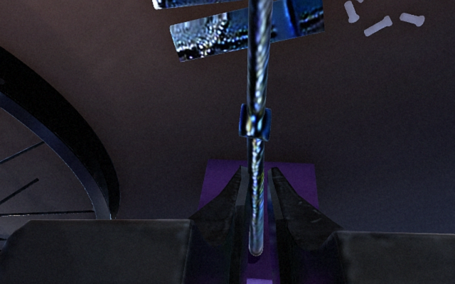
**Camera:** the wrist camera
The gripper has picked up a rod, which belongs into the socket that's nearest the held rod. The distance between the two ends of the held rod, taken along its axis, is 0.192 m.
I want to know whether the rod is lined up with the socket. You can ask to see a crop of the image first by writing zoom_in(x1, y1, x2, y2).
zoom_in(210, 184, 310, 284)
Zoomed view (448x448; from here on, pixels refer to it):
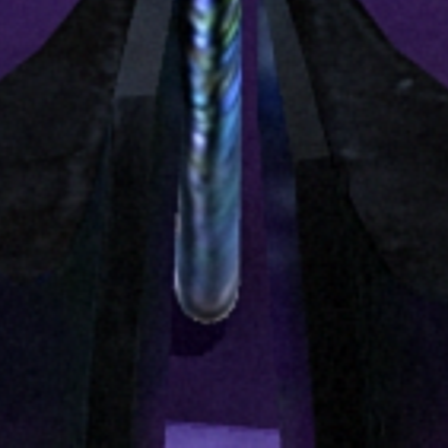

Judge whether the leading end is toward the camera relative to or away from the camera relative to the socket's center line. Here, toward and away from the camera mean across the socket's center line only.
Away
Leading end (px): (206, 288)
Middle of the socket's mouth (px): (185, 310)
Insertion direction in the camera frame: [0.05, 0.72, 0.69]
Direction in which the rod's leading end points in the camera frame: [0.04, 0.71, 0.70]
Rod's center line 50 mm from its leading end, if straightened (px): (211, 41)
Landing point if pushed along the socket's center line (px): (206, 299)
